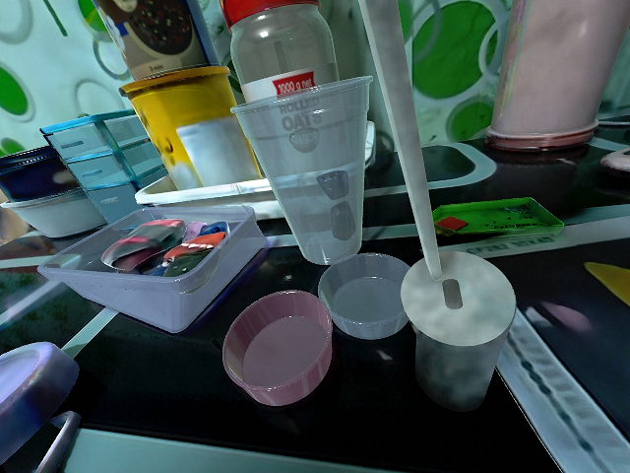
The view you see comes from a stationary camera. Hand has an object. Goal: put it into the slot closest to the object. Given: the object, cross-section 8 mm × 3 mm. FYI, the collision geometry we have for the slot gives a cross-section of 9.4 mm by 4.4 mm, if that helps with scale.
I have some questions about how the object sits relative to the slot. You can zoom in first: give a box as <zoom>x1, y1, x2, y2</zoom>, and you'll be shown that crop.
<zoom>350, 210, 490, 350</zoom>
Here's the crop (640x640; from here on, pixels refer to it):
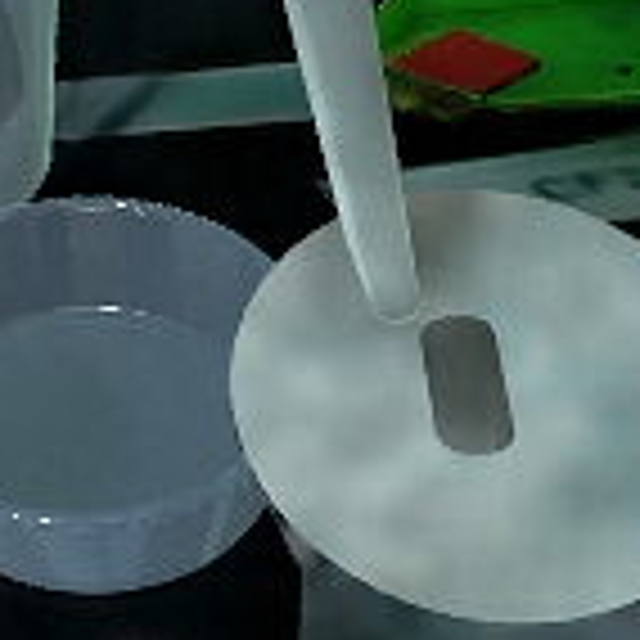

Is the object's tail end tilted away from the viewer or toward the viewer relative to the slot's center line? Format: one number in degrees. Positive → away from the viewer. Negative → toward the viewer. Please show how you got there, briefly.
If it were straight, the object would be seen about 28° from end-on
It's seen about 25° from end-on
Its tail end leans 28 - 25 = 3° toward the viewer, so its leading end points away from the viewer
Answer: -3

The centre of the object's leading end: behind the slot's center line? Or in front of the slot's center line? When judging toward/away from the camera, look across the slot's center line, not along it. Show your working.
Leading end at (382, 272), slot at (465, 382)
Gap along the axis ≈ 0.4 mm
Pushed straight in, it lands at (383, 275)
Its miss has a component of 112.6 px away from the viewer
Scale that way ≈ 13.82 px/mm
Offset = 112.6 / 13.82 = 8.1 mm
Answer: Behind

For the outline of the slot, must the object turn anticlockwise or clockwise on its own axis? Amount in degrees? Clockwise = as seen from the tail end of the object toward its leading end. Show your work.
Across its leading end, its midline runs from (360, 278) to (405, 266)
Matched to the slot, that would run from (359, 274) to (406, 270)
So it's rolled about 12° anticlockwise
Answer: Clockwise, 12°

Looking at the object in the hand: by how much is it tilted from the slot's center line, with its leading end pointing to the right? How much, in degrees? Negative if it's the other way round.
0

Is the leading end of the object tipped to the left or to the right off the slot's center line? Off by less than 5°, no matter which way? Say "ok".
ok
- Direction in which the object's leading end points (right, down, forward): [0.45, 0.52, 0.73]
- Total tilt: 3°
